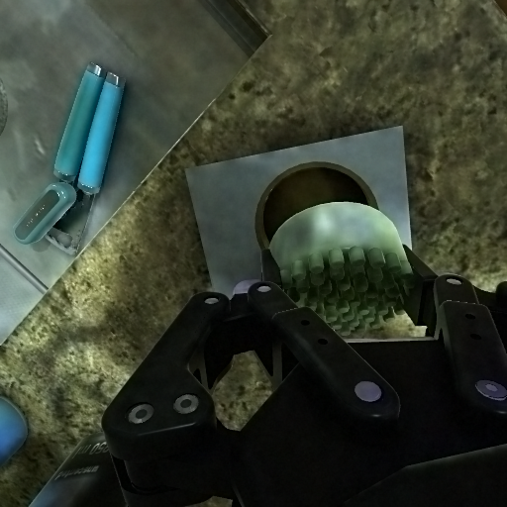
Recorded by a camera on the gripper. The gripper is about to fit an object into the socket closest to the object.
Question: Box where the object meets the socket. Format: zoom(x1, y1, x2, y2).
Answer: zoom(140, 110, 430, 400)
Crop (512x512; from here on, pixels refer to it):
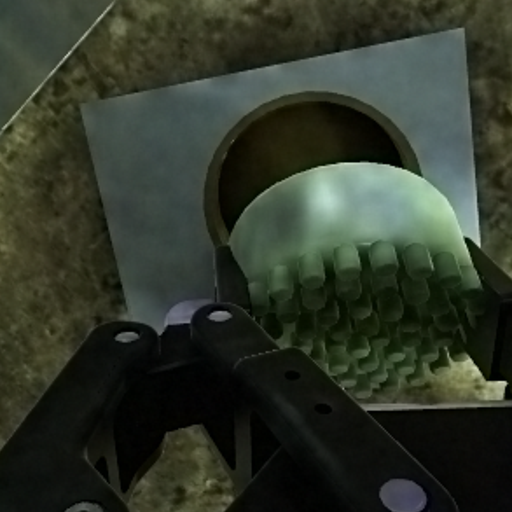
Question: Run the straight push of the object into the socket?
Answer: Not yet. Tilt the object's back end 7.7 degrees to the left and 34.4 degrees toward the top of the picture, pivoting on its leading end. Shift the object 6.8 mm to the left and 4.2 mm toward the top of the picture. Then slide it straight in.
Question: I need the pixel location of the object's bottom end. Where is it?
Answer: (336, 236)
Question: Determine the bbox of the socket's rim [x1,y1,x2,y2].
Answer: [212, 101, 413, 296]
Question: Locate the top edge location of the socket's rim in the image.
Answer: (316, 100)
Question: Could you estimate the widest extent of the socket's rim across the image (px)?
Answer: 203 px
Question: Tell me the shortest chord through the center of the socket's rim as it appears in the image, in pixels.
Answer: 194 px
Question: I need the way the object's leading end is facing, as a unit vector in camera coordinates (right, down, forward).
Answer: [-0.01, -0.78, 0.63]
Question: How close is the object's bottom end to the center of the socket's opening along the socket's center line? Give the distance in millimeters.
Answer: Unclear when looking along the axis: about 5 to 26 mm. A side view would help.
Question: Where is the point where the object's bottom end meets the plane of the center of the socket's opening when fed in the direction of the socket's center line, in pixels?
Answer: (331, 217)
